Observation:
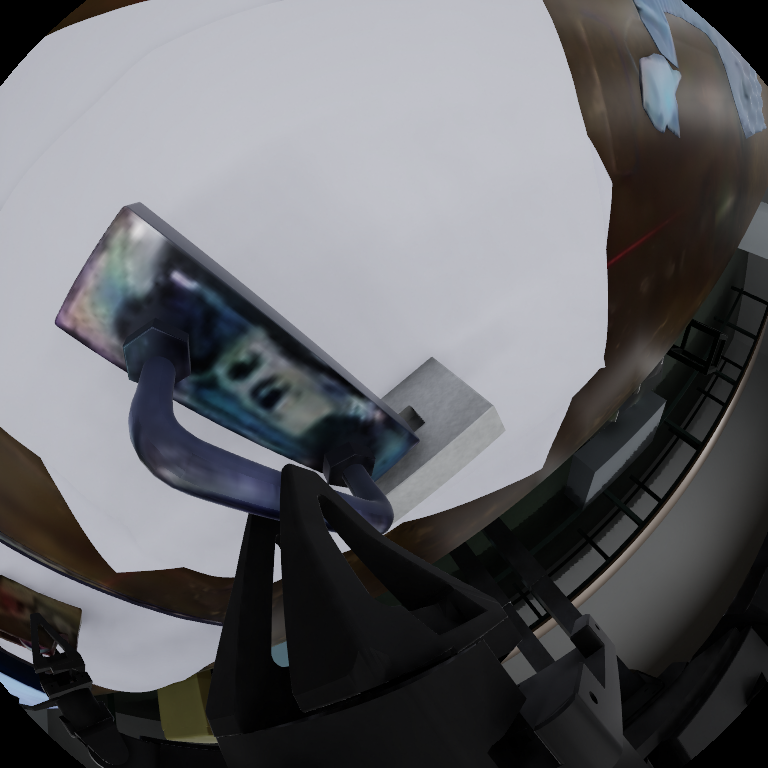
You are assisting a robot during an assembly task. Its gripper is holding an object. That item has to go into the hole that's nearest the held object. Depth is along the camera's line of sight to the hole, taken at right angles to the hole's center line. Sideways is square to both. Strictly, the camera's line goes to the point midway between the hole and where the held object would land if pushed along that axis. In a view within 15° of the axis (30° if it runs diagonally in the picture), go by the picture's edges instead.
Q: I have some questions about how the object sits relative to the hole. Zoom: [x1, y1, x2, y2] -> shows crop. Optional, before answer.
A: [0, 130, 460, 590]
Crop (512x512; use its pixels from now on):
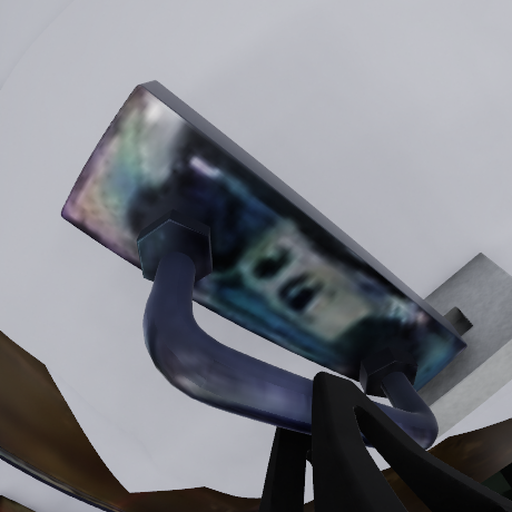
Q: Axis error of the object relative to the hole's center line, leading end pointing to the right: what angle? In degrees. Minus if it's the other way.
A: 9
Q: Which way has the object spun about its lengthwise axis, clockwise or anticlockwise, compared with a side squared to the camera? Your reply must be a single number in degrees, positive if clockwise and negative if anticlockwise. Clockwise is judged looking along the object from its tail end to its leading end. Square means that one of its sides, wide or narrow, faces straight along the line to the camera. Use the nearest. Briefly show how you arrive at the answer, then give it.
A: Across its leading end, its midline runs from [400, 388] to [459, 333]
Square to the camera, that would run from [408, 397] to [449, 326]
So it's rolled about 22° clockwise
Answer: 22
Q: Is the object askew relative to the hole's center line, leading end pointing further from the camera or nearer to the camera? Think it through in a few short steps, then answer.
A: If it were straight, the object would be seen about 44° from end-on
It's seen about 39° from end-on
Its tail end leans 44 - 39 = 5° nearer to the camera, so its leading end points further from the camera
Answer: Further
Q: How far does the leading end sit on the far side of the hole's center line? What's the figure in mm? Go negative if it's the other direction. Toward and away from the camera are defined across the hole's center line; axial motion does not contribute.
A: -15.7
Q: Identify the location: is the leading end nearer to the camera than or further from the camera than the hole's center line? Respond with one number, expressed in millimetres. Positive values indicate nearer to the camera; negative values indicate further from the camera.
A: 15.7
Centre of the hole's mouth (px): [432, 341]
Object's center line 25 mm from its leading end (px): [403, 347]
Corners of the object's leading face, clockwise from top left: [393, 375], [450, 322], [469, 346], [407, 402]
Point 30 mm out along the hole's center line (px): [406, 314]
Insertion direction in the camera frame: [0.51, 0.62, 0.60]
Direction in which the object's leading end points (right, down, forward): [0.56, 0.47, 0.69]
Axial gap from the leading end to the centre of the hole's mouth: 5.3 mm
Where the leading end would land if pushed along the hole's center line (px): [433, 366]
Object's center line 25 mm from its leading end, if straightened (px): [405, 339]
